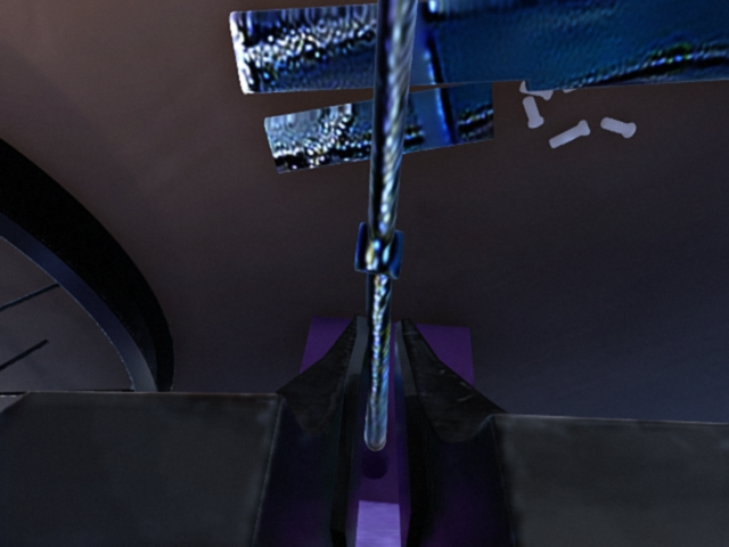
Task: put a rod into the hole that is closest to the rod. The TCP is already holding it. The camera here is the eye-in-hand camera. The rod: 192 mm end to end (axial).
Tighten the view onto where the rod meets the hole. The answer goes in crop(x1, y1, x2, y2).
crop(290, 380, 430, 520)
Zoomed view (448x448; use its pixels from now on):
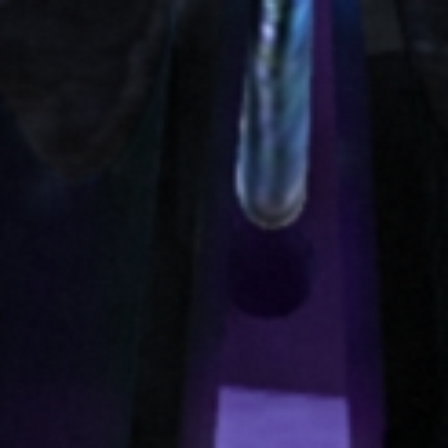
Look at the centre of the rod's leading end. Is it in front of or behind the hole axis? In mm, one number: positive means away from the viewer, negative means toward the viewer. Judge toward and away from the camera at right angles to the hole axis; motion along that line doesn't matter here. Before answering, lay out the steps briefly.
Leading end at (272, 191), hole at (268, 266)
Gap along the axis ≈ 5.5 mm
Pushed straight in, it lands at (270, 214)
Its miss has a component of 51.8 px away from the viewer
Scale that way ≈ 8.15 px/mm
Offset = 51.8 / 8.15 = 6.4 mm
Final answer: 6.4
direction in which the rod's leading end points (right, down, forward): [-0.02, 0.73, 0.69]
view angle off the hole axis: 26°
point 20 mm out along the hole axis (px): (273, 179)
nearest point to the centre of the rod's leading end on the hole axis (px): (269, 243)
